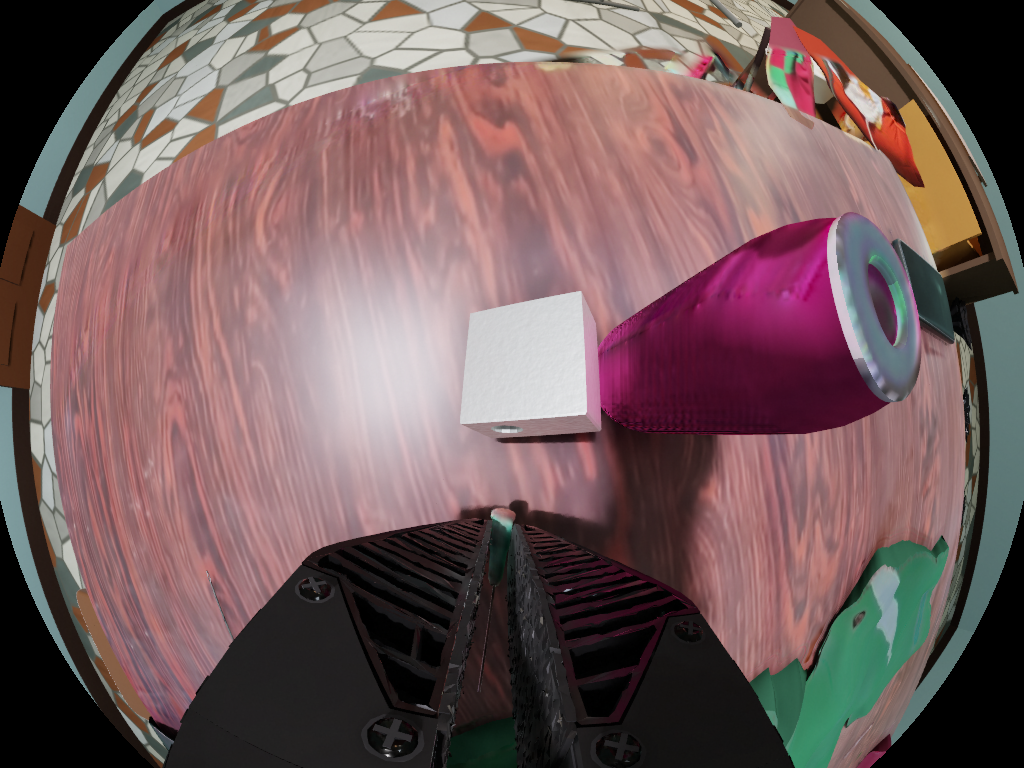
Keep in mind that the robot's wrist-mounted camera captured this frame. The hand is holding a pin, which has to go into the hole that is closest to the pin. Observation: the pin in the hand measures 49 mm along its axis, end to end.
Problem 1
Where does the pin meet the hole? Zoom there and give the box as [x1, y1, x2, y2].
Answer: [350, 400, 640, 690]
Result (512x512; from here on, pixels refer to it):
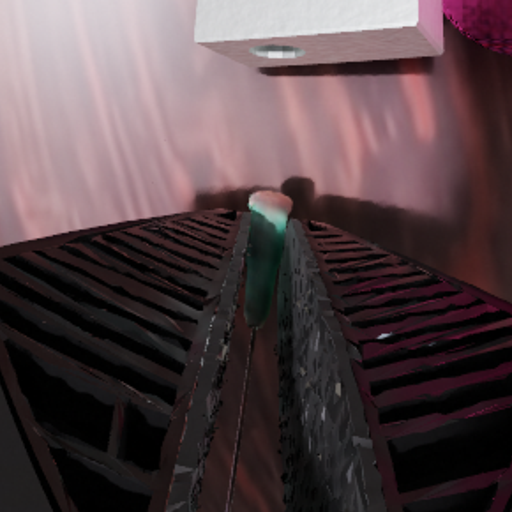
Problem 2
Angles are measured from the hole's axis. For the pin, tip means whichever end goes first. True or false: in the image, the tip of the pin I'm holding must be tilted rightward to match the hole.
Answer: False
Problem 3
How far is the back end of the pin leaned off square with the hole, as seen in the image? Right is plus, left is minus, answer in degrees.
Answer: -4°
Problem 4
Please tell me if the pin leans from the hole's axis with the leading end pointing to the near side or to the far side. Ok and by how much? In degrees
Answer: far side, 26°
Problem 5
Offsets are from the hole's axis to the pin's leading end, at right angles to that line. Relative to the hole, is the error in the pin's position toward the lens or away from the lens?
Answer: Away from the lens
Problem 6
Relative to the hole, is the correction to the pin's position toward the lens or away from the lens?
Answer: Toward the lens
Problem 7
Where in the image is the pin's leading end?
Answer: (270,200)
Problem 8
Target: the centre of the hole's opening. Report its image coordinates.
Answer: (277,51)
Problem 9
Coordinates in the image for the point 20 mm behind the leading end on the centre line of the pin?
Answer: (255,320)
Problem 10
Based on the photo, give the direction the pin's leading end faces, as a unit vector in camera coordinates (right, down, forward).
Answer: [0.10, -0.68, 0.73]
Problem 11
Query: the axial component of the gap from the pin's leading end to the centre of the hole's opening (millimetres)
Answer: 23 mm
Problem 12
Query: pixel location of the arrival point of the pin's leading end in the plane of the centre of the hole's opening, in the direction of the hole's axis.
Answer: (276,59)
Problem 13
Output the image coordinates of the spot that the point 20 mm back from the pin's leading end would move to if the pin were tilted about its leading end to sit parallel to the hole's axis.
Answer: (265,323)
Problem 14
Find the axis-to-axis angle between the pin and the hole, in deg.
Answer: 27°
